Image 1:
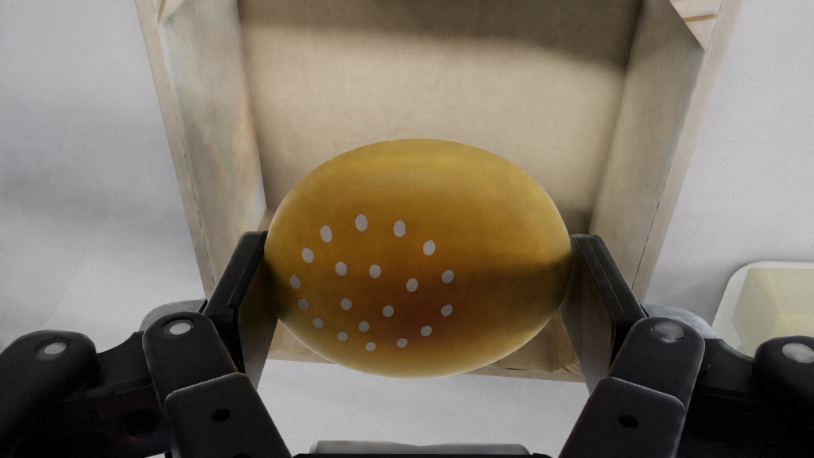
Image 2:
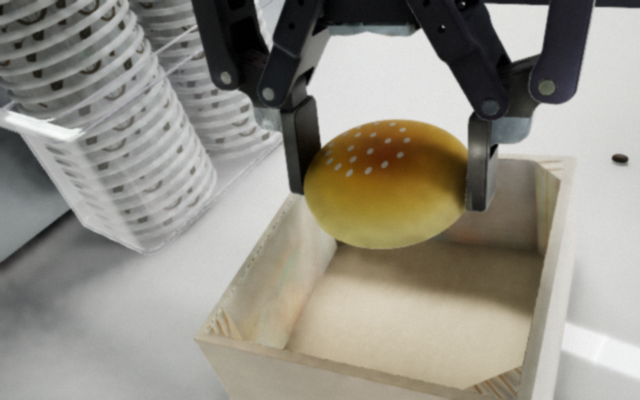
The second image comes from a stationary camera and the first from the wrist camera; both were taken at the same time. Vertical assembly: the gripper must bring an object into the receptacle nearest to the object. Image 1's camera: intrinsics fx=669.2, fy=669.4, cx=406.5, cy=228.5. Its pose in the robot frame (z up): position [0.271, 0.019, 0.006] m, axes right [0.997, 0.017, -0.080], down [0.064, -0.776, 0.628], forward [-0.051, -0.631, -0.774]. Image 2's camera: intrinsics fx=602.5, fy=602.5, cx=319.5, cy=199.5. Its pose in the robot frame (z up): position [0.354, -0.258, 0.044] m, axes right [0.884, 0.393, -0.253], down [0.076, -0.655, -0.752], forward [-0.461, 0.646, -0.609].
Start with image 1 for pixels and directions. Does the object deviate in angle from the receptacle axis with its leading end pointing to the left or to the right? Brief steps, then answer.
Leading end at (416, 256)
10 mm back along its center line: (416, 288)
If it were straight, that would be at (413, 286)
The difference has a component of 3.8 px to the right
At about 4.52 px/mm, that's 3.8 / 4.52 = 0.8 mm
Its rear end leans asin(0.8 / 10) = 5° that way, so its leading end points to the left
Answer: left
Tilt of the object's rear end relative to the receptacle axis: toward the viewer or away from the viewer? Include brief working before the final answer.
If it were straight, the object would be seen about 42° from end-on
It's seen about 44° from end-on
Its rear end leans 44 - 42 = 2° away from the viewer, so its leading end points toward the viewer
Answer: away
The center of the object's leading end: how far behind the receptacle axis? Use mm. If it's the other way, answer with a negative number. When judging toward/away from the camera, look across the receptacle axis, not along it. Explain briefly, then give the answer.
Image 1: leading end at (416, 256), receptacle at (419, 210)
Image 2: leading end at (389, 188), receptacle at (393, 243)
Let g be the gap along the axis, d the offset away from image 1's camera, and s the offset to the right in image 1
s ≈ 0.5 mm
In image 1 it looks 10.8 mm out along the axis: 0.61 g + 0.79 d = 10.8
In image 2 it looks 22.3 mm out along the axis: 0.73 g - 0.59 d - 0.36 s = 22.3
Solving: g = 25.8 mm, d = -6.2 mm
Answer: -6.2
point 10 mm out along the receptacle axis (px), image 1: (416, 234)
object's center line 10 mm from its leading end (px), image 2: (386, 170)
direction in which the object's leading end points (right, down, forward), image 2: [0.20, 0.71, 0.67]
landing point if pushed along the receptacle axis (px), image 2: (400, 233)
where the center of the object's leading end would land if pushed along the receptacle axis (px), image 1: (423, 192)
